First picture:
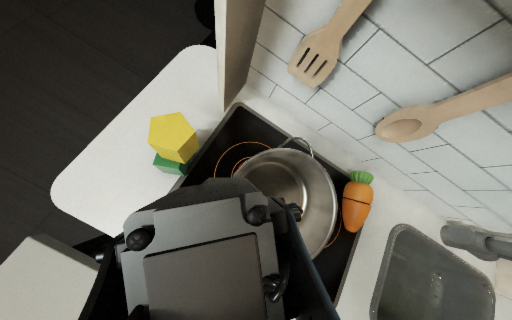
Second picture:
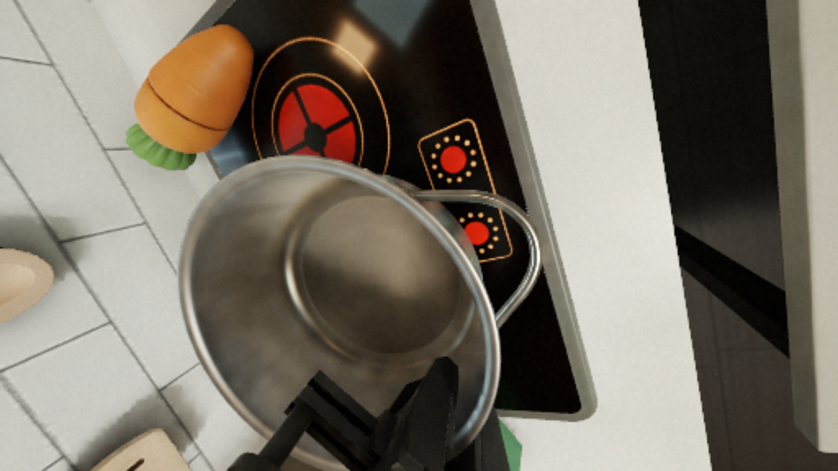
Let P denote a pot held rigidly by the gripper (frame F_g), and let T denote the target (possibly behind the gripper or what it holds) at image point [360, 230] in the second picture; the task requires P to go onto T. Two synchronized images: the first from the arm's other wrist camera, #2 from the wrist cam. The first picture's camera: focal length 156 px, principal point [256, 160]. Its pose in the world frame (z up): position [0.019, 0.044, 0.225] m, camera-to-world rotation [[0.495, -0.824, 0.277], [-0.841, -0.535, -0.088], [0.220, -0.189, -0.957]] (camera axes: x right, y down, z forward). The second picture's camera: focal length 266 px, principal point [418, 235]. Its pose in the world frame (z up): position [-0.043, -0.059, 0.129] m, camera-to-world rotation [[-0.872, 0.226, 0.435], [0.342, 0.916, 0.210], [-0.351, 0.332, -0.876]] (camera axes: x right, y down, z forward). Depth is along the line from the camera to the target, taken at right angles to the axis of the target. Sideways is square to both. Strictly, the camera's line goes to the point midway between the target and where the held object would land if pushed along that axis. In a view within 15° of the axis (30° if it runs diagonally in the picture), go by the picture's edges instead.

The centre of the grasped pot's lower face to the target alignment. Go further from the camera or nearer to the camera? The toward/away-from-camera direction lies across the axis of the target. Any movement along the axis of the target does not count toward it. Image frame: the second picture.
further

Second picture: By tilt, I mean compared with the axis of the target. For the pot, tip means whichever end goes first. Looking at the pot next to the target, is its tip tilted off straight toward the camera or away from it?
Its tip is tilted off away from the camera.
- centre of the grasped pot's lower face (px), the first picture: [269, 198]
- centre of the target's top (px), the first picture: [283, 199]
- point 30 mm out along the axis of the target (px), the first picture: [292, 201]
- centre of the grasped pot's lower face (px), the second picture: [376, 280]
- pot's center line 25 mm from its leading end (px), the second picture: [353, 302]
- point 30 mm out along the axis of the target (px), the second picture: [327, 249]
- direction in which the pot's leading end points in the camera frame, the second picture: [0.25, -0.24, 0.94]
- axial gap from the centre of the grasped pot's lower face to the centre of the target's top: 18.6 mm
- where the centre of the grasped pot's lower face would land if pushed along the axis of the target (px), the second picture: [391, 264]
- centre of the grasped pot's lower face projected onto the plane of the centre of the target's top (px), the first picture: [265, 197]
